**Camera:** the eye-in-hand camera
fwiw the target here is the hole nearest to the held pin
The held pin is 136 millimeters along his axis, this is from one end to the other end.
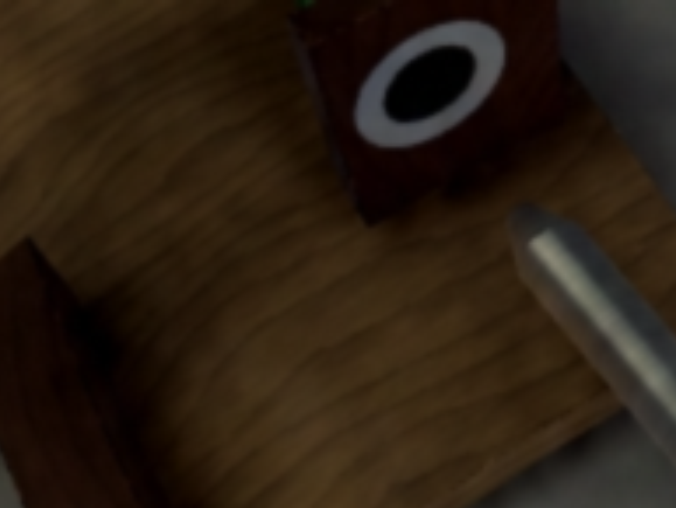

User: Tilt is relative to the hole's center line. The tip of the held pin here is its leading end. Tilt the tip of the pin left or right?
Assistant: Right

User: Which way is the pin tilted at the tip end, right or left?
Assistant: Left

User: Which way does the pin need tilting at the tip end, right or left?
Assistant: Right
